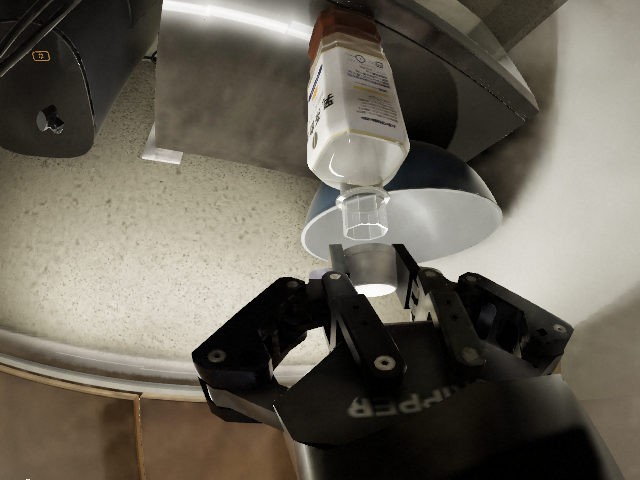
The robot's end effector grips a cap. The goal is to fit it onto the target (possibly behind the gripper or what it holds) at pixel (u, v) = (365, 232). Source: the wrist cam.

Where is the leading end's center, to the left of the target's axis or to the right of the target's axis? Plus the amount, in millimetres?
Right, 0.1 mm

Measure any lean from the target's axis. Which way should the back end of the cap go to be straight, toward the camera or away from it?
Away from the camera, by 4°.

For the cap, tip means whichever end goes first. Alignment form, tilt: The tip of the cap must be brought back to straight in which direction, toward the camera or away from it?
The tip must be brought back 4° toward the camera.

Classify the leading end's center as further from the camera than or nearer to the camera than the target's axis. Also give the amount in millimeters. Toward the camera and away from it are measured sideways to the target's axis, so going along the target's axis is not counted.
Nearer, 0.2 mm
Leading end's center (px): (367, 253)
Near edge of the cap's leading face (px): (366, 242)
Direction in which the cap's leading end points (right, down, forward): [-0.01, -0.91, 0.42]
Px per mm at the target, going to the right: 1.7
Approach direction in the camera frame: [-0.02, -0.93, 0.36]
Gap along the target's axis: 13.0 mm
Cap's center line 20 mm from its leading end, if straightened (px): (369, 288)
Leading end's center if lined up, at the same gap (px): (367, 254)
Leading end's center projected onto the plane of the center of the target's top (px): (365, 232)
